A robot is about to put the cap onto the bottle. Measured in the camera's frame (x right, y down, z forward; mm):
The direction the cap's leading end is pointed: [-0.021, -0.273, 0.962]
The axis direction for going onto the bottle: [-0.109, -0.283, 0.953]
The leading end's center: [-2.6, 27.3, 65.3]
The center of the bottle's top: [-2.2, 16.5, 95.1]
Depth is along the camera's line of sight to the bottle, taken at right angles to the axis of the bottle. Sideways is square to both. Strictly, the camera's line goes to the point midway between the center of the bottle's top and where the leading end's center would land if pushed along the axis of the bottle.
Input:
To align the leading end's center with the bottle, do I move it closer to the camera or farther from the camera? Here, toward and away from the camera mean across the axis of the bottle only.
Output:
closer
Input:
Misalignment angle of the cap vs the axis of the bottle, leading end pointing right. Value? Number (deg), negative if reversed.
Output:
+5
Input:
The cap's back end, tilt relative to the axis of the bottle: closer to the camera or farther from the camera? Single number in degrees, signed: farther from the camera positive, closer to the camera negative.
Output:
-1
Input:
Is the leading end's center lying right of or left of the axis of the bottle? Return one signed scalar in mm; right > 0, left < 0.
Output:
-4.0
